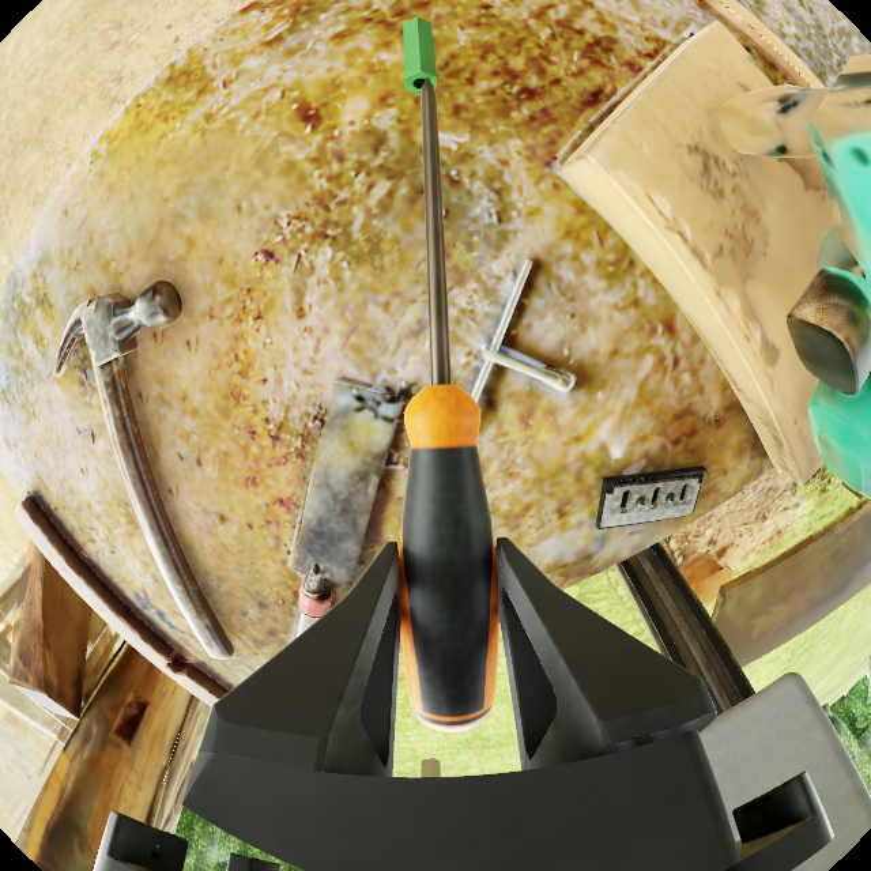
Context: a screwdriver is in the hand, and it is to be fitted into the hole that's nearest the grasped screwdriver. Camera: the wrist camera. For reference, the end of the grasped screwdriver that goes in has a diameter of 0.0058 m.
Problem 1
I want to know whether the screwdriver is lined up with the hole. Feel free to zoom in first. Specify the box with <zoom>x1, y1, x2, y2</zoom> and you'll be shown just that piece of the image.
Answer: <zoom>350, 20, 490, 160</zoom>
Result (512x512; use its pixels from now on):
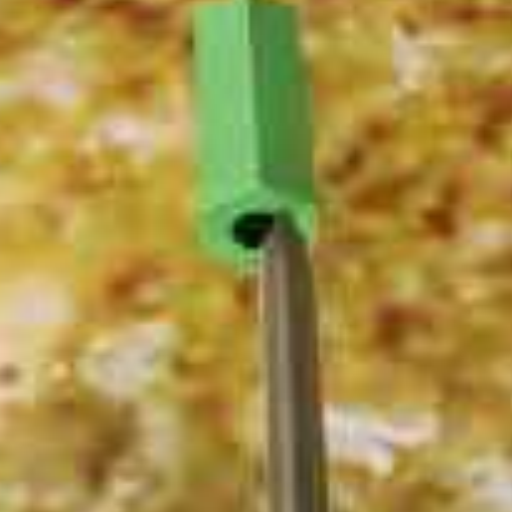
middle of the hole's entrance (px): [259, 230]
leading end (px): [284, 211]
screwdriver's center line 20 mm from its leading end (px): [289, 325]
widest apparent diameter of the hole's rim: 58 px
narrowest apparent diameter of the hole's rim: 39 px
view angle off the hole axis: 41°
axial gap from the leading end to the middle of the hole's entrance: 1.3 mm
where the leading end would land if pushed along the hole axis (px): [283, 204]
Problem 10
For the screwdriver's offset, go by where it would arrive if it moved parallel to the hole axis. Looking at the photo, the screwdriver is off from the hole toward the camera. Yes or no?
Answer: Yes
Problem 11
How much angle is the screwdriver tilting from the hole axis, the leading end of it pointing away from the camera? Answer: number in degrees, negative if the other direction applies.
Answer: 1
